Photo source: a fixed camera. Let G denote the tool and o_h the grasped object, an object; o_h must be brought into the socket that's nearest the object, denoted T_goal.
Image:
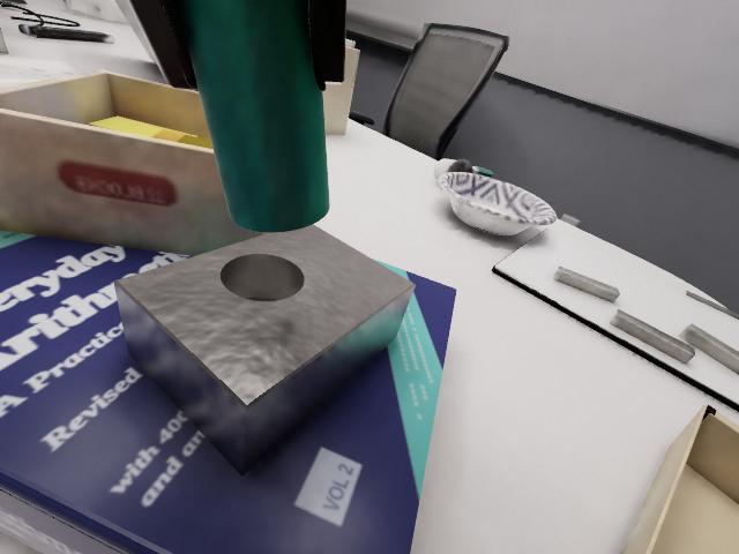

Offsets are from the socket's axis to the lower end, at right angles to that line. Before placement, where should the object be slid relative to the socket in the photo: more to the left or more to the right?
It should be slid more to the left.

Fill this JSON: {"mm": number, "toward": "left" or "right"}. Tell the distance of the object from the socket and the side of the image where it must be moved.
{"mm": 3.7, "toward": "left"}

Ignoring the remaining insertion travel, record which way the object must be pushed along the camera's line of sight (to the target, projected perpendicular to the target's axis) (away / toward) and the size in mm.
Away, 17.0 mm

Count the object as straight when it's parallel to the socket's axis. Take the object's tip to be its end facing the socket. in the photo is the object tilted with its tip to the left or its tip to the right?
right

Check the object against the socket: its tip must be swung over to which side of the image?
Left
